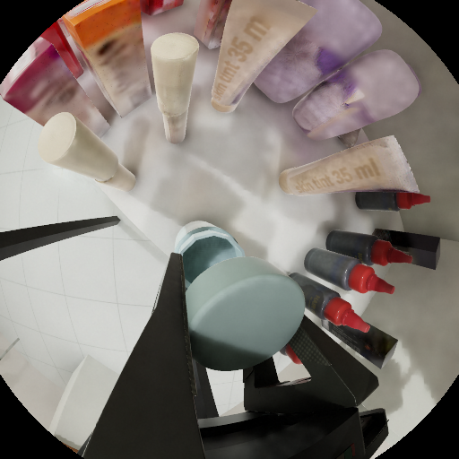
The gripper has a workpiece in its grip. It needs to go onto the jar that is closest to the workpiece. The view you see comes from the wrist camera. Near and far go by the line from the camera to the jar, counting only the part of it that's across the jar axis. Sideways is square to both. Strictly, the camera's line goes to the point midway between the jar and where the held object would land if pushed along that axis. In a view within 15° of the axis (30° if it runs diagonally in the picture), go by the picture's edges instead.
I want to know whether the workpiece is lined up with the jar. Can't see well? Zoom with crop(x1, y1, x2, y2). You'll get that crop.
crop(150, 160, 370, 380)
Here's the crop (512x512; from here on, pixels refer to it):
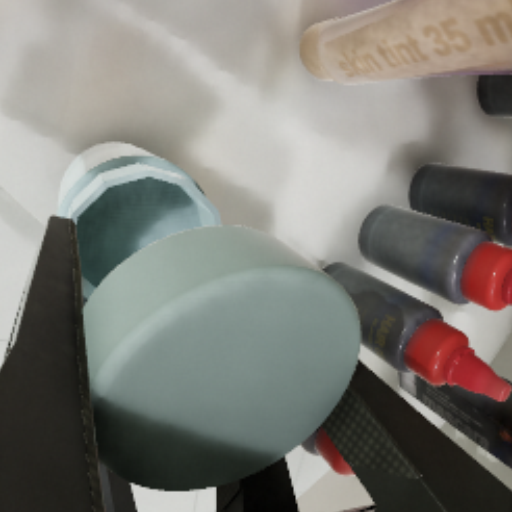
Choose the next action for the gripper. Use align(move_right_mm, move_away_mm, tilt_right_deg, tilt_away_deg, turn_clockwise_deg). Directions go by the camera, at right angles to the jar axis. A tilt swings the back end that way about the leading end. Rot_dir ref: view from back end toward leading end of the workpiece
align(-0.1, -7.5, -1, -9, 0)
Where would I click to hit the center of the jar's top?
(146, 254)
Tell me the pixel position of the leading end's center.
(199, 340)
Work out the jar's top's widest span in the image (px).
164 px
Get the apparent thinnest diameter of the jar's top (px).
153 px
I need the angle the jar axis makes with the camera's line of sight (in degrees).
21°
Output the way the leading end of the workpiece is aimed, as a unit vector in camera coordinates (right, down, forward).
[-0.34, -0.24, 0.91]
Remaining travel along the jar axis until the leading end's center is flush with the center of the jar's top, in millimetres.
27.4 mm
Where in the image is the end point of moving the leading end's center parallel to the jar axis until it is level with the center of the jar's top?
(162, 281)
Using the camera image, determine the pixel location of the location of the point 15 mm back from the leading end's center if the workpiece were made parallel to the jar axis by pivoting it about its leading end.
(231, 391)
